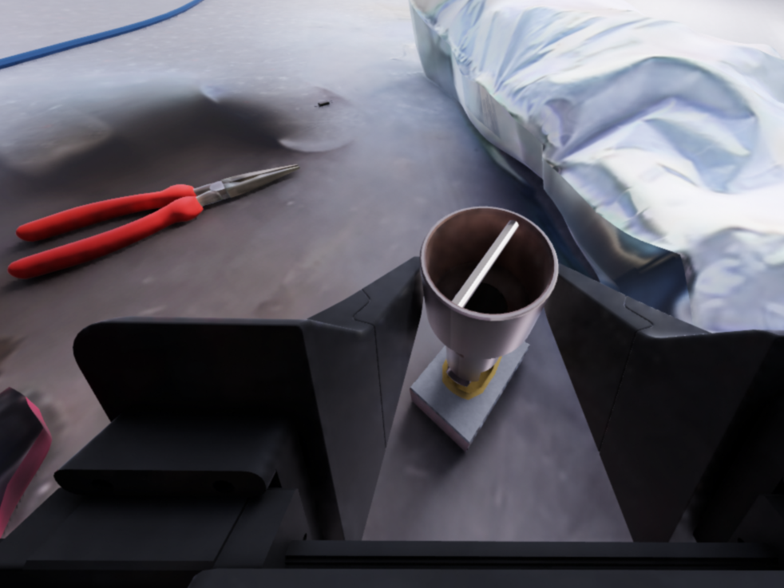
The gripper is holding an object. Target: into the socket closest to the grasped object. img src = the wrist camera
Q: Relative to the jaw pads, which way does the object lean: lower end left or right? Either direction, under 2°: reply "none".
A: none
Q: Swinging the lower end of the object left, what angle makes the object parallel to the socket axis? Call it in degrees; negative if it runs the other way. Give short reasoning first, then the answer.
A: Lower end at (471, 354)
50 mm back along its center line: (478, 315)
If it were straight, that would be at (481, 307)
The difference has a component of 1.6 px left
At about 2.35 px/mm, that's 1.6 / 2.35 = 0.7 mm
Its upper end leans asin(0.7 / 50) = 1° that way, so its lower end points right
Answer: 1
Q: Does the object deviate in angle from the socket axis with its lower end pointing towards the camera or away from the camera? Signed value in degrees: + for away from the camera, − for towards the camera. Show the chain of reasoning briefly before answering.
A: If it were straight, the object would be seen about 23° from end-on
It's seen about 18° from end-on
Its upper end leans 23 - 18 = 5° towards the camera, so its lower end points away from the camera
Answer: 5
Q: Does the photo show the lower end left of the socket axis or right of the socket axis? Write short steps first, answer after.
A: Lower end at (471, 354), socket at (473, 359)
Gap along the axis ≈ 3.8 mm
Pushed straight in, it lands at (471, 357)
Its miss has a component of 2.9 px left
Scale that way ≈ 1.8 px/mm
Offset = 2.9 / 1.8 = 1.6 mm
Answer: Left
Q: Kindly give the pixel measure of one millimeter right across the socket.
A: 1.8
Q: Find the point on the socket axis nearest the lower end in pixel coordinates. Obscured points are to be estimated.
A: (474, 356)
